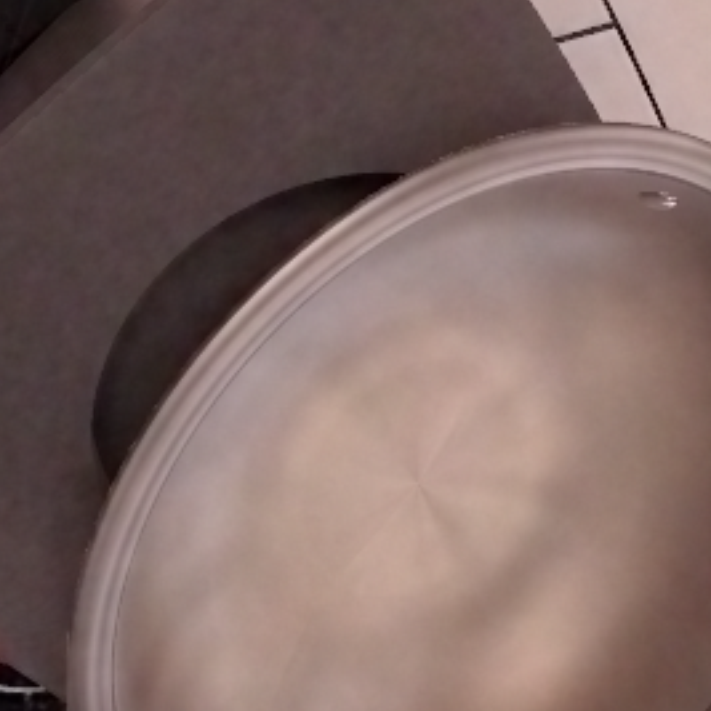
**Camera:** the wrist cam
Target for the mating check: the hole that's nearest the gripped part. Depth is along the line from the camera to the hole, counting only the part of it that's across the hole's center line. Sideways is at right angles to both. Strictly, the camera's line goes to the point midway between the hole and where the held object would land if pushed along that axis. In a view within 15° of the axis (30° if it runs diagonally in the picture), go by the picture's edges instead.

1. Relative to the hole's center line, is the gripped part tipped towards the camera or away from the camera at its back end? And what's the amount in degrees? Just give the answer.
1 deg towards

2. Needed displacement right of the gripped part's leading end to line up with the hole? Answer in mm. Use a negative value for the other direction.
-3.6

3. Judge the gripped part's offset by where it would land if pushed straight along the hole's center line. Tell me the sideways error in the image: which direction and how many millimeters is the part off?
Right, 3.6 mm

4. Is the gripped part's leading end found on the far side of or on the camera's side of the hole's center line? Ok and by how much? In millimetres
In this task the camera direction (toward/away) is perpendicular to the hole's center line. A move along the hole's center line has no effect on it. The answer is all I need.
1.4 mm to the camera's side

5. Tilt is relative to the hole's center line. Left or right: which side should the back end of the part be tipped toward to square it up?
Left

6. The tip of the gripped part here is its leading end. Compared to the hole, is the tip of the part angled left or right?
Left.
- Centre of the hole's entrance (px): (362, 433)
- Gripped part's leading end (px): (416, 480)
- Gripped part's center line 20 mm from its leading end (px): (497, 561)
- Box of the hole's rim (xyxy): [91, 173, 602, 629]
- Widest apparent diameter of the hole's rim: 528 px
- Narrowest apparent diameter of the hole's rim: 437 px
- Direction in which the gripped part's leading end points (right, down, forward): [-0.28, -0.40, 0.87]
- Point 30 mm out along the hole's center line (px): (427, 567)
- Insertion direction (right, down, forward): [-0.13, -0.52, 0.84]
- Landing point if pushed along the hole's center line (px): (381, 415)
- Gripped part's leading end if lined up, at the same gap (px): (395, 500)
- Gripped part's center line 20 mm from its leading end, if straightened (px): (469, 581)
